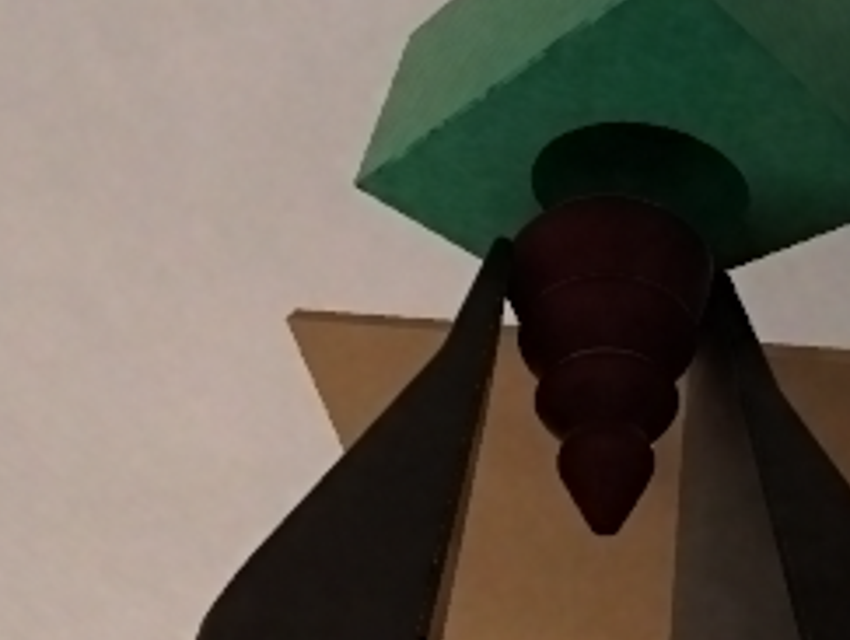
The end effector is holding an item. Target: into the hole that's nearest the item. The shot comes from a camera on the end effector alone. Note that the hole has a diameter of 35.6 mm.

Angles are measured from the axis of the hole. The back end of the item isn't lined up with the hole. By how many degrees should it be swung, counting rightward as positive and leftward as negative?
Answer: -6.9°

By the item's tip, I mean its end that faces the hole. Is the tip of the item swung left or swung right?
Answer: It's swung left.

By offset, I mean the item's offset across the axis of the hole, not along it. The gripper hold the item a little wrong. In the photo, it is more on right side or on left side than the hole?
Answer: Left side

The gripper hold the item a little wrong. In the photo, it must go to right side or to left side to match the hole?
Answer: Right side

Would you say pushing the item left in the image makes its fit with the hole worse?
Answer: Yes

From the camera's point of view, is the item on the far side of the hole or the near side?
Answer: The far side

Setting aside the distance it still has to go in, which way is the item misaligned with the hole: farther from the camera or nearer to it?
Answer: Farther

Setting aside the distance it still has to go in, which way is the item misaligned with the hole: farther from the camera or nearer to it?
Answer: Farther

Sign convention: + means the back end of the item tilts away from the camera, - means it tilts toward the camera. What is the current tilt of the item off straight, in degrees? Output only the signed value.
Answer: -13.0

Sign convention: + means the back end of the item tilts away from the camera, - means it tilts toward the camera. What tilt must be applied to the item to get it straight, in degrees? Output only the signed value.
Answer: +13.0
